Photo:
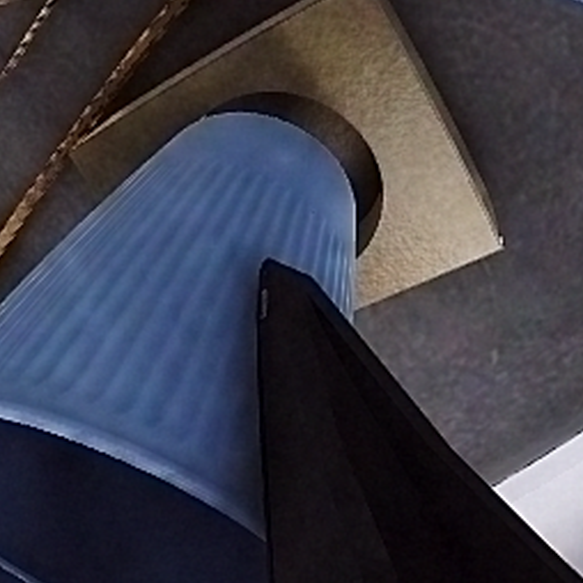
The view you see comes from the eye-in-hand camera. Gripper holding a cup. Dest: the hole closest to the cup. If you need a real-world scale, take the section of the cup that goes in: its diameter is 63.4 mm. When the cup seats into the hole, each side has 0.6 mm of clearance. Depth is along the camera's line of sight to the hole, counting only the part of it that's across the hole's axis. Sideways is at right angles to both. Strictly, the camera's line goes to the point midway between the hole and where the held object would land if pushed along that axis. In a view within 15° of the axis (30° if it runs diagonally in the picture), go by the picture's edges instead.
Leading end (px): (255, 201)
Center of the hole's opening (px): (276, 195)
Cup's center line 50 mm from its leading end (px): (195, 329)
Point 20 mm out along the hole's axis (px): (264, 224)
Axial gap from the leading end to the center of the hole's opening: 17.9 mm
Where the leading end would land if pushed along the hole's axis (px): (266, 176)
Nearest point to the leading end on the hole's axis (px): (265, 220)
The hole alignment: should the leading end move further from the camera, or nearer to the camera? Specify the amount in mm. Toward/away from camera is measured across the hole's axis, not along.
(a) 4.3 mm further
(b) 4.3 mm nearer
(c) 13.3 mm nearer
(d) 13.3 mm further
a
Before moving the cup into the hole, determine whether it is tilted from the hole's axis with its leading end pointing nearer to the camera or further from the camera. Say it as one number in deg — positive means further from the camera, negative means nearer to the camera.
-12
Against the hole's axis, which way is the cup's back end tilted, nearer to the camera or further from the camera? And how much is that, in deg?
Further, 12 degrees
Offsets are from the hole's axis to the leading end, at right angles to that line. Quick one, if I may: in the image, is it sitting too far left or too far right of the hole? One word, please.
left
